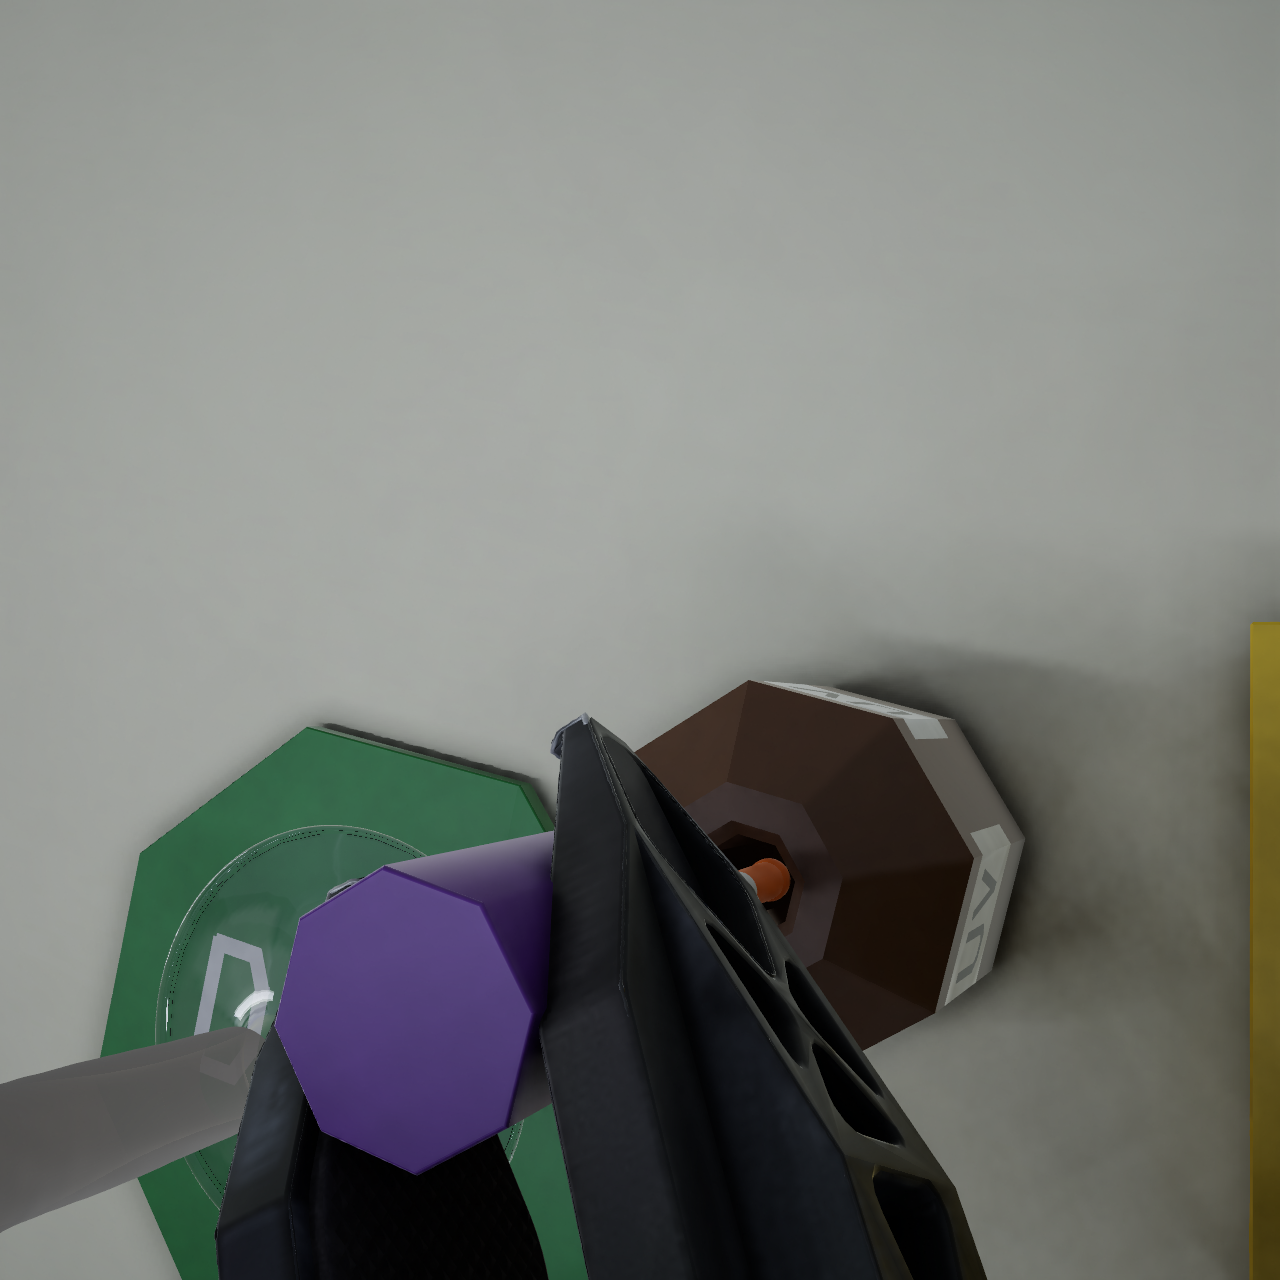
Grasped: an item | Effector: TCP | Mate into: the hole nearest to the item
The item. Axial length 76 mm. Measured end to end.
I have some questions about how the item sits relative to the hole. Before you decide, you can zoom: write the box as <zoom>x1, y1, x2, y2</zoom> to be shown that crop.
<zoom>600, 650, 990, 1040</zoom>
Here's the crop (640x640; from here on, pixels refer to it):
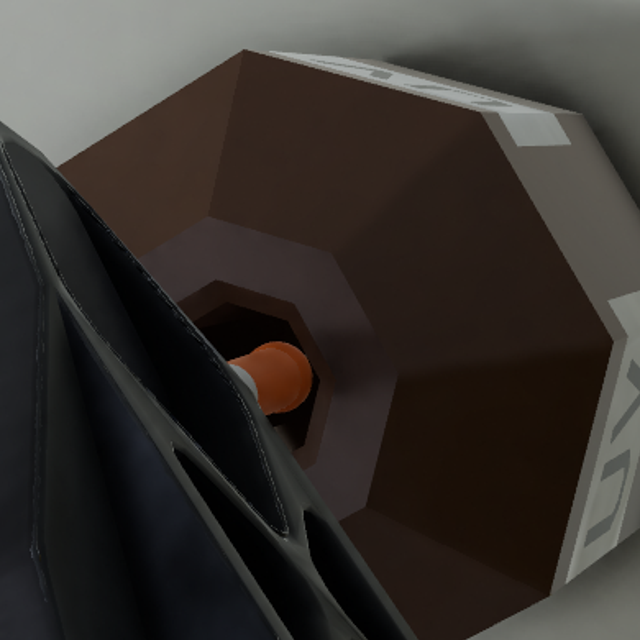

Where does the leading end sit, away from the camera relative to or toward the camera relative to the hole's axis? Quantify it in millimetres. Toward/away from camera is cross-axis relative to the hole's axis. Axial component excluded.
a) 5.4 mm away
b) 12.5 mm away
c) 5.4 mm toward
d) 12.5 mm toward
c

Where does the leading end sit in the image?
(288, 373)

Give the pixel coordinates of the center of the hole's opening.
(230, 390)

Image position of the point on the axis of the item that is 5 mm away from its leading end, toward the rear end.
(263, 382)

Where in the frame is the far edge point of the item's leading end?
(258, 381)

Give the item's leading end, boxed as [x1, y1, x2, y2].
[257, 340, 319, 405]

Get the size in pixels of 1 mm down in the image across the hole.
14.9

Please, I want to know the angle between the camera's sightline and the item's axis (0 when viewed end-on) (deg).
20

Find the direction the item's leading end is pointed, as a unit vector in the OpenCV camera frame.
[0.39, 0.02, 0.92]

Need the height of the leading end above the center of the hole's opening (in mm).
2.9

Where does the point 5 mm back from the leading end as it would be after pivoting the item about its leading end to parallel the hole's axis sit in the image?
(263, 379)

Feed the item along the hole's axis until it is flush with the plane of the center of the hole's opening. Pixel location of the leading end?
(302, 369)
